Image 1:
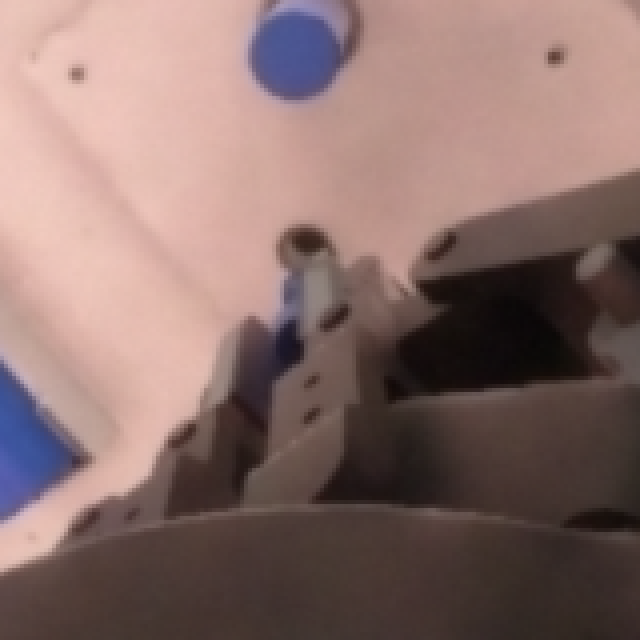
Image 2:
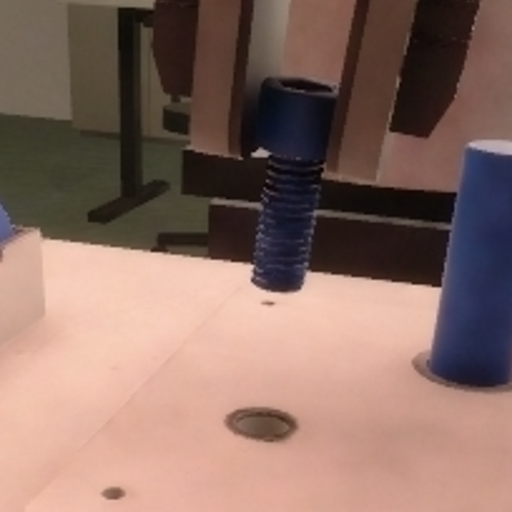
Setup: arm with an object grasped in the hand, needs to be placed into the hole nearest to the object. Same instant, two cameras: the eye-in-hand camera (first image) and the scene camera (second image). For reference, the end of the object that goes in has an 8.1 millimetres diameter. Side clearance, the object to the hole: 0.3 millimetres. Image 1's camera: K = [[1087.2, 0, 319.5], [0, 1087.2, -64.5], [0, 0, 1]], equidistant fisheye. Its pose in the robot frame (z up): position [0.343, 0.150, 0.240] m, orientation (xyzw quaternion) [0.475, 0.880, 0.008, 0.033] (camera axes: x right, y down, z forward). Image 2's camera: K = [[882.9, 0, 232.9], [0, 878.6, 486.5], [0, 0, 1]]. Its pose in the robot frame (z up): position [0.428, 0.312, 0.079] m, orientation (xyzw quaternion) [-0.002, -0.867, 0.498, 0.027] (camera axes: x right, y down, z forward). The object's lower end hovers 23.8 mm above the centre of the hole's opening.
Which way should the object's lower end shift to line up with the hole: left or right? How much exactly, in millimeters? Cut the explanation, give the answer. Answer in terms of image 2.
1 mm left

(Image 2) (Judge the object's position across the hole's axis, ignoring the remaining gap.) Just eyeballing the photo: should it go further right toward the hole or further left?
It should go further left.

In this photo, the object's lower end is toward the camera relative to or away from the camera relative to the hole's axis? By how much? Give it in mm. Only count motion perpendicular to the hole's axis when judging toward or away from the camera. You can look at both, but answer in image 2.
0 mm

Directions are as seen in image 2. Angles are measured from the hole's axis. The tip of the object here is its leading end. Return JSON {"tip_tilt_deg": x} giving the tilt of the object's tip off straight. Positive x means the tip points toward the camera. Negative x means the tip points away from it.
{"tip_tilt_deg": -5}

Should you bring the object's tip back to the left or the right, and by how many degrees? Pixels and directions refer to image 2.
The right, 4°

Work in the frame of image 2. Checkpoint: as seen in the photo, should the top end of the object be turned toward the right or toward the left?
left
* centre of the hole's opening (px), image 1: [306, 251]
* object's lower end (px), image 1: [302, 289]
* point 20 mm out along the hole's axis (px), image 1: [300, 283]
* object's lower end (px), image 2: [277, 284]
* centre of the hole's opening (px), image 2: [262, 423]
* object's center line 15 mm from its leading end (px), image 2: [292, 184]
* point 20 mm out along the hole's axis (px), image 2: [271, 307]
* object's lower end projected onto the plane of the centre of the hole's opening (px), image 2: [267, 425]
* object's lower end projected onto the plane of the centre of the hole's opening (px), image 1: [310, 250]
